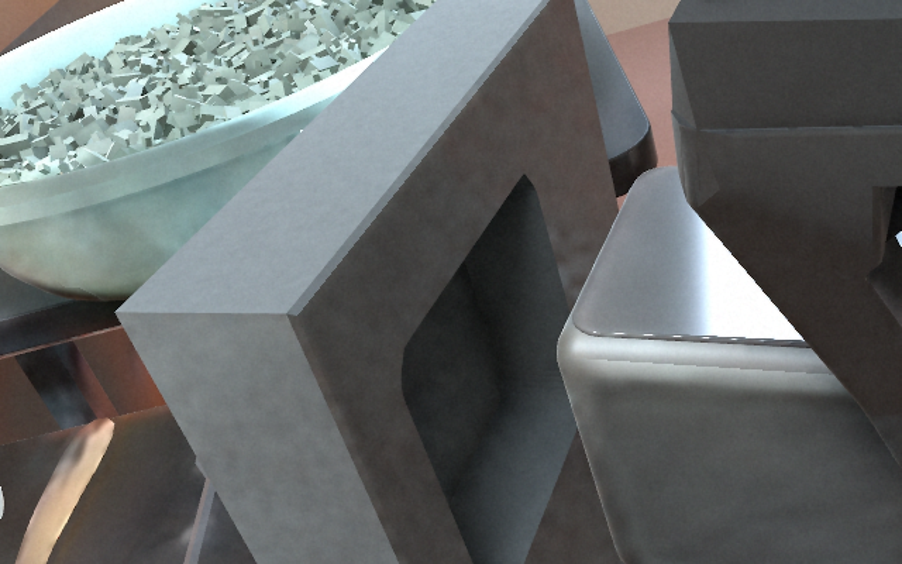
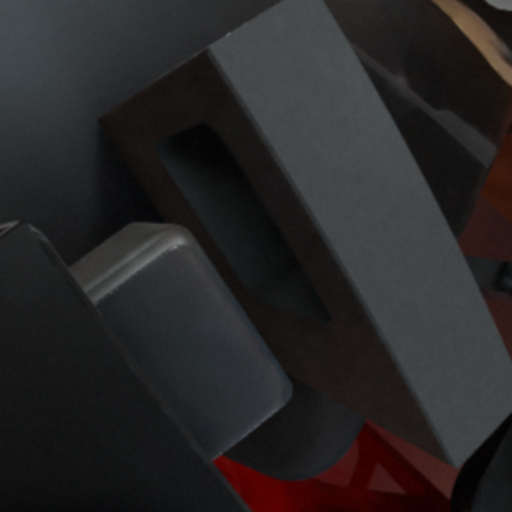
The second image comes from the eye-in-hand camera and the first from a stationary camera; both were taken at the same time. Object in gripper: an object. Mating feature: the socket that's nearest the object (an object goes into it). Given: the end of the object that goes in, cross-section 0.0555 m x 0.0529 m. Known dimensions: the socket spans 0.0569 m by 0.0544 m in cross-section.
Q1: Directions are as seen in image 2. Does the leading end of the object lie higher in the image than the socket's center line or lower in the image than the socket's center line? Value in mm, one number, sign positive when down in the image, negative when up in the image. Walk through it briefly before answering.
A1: Leading end at (214, 299), socket at (235, 226)
Gap along the axis ≈ 13.9 mm
Pushed straight in, it lands at (254, 268)
Its miss has a component of 44.6 px down in the image
Scale that way ≈ 3.83 px/mm
Offset = 44.6 / 3.83 = 11.6 mm
Answer: 11.6
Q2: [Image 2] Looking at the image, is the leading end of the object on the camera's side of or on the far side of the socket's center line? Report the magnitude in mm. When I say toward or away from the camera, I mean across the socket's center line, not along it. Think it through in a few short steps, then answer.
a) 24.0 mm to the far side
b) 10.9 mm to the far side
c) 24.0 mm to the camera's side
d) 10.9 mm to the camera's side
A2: Image 2: leading end at (214, 299), socket at (235, 226)
Image 1: leading end at (624, 361), socket at (513, 382)
Let g be the gap along the axis, d the offset away from image 2's camera, and s the offset downward in image 2
s ≈ 11.6 mm
In image 2 it looks 16.3 mm out along the axis: 0.96 g + 0.27 d - 0.01 s = 16.3
In image 1 it looks -4.4 mm across the axis (down is positive): 0.51 d - 0.86 s = -4.4
Solving: g = 14.0 mm, d = 10.9 mm
Answer: b
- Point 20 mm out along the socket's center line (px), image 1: (632, 387)
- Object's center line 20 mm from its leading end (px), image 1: (743, 364)
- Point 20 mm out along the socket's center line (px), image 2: (173, 273)
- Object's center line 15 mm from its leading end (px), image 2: (169, 334)
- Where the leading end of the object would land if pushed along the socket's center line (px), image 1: (548, 359)
